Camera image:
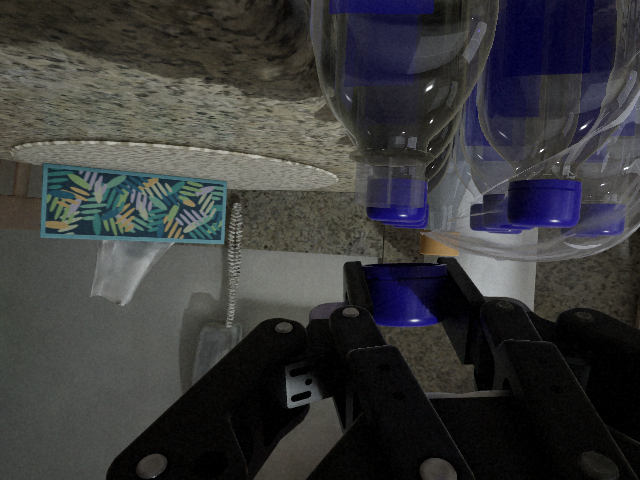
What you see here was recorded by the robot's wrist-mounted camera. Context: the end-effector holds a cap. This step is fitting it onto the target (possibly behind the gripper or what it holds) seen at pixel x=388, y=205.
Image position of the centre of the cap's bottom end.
x=402, y=264
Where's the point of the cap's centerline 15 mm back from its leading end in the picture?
x=403, y=307
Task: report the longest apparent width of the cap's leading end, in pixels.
88
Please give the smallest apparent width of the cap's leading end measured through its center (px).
4
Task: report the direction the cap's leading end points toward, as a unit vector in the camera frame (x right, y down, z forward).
[-0.02, -1.00, 0.01]
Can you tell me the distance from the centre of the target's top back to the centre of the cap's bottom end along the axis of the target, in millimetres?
21.4
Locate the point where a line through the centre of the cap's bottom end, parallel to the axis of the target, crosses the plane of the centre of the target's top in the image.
x=405, y=204
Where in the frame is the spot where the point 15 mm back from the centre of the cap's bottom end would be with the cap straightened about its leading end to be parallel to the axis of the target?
x=400, y=306
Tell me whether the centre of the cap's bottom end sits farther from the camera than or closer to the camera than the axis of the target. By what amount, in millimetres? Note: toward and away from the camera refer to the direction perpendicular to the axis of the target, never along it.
Unclear from this view: somewhere between 24.0 mm closer and 1.0 mm closer. A closer look or another angle would help.
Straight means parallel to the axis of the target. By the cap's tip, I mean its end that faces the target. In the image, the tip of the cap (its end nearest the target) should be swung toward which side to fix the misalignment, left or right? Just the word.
right
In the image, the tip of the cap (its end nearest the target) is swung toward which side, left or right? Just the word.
left
